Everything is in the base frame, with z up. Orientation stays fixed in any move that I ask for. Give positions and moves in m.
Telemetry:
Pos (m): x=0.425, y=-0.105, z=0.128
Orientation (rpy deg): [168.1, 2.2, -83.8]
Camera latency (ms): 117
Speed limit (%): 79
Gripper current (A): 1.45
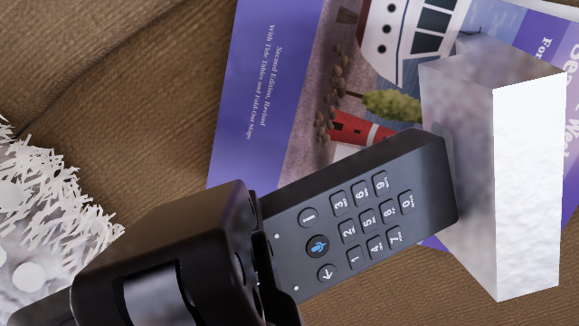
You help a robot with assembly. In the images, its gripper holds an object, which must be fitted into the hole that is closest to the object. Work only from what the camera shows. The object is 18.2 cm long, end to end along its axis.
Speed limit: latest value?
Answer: 79%
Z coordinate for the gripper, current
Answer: 0.128 m
